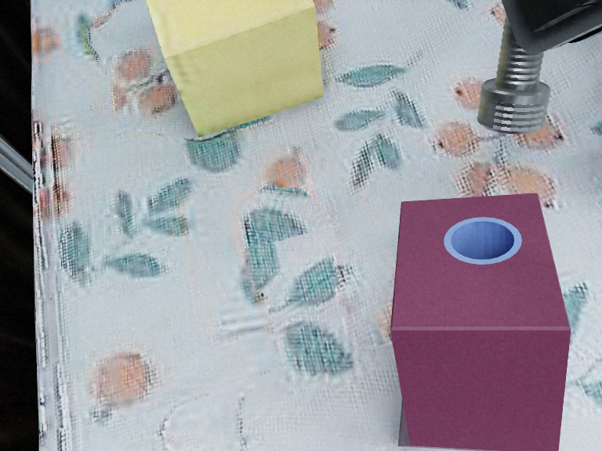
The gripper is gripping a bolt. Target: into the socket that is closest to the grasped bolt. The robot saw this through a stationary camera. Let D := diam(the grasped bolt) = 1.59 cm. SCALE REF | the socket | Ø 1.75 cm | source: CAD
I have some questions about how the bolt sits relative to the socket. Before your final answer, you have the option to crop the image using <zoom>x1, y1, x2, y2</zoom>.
<zoom>300, 20, 590, 310</zoom>
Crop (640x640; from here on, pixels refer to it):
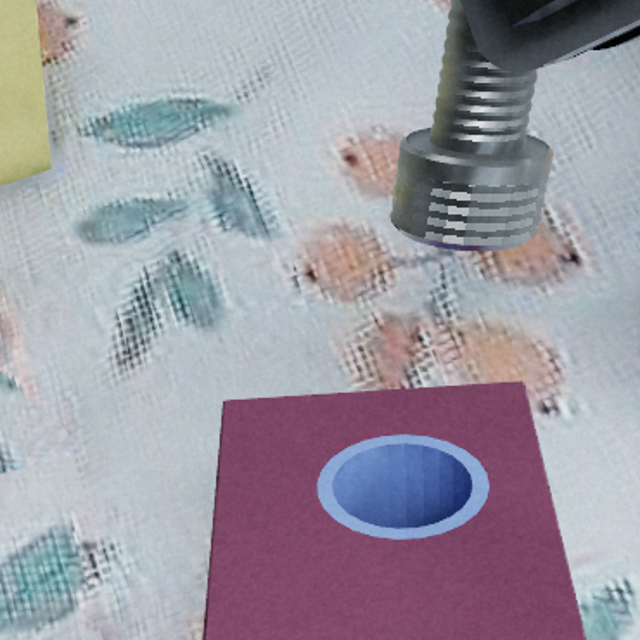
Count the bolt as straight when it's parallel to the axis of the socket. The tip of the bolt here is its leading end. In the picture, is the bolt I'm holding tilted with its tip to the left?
Yes
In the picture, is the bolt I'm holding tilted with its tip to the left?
Yes
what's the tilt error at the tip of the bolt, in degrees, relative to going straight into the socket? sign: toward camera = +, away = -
+11°
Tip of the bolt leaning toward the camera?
Yes
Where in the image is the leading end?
[461, 230]
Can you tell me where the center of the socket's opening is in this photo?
[401, 484]
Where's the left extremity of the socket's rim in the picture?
[332, 484]
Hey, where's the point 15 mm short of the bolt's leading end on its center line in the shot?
[484, 96]
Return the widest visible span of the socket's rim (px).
141 px
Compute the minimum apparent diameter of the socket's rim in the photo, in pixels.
85 px
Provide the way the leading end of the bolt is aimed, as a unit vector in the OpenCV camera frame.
[0.02, 0.88, 0.48]
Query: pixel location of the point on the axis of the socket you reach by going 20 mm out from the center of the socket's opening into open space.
[397, 357]
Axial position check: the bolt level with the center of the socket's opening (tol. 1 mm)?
no
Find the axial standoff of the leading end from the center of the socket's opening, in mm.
36.1 mm
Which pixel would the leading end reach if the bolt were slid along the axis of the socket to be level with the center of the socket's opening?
[460, 477]
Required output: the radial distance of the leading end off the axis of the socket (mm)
7.4 mm
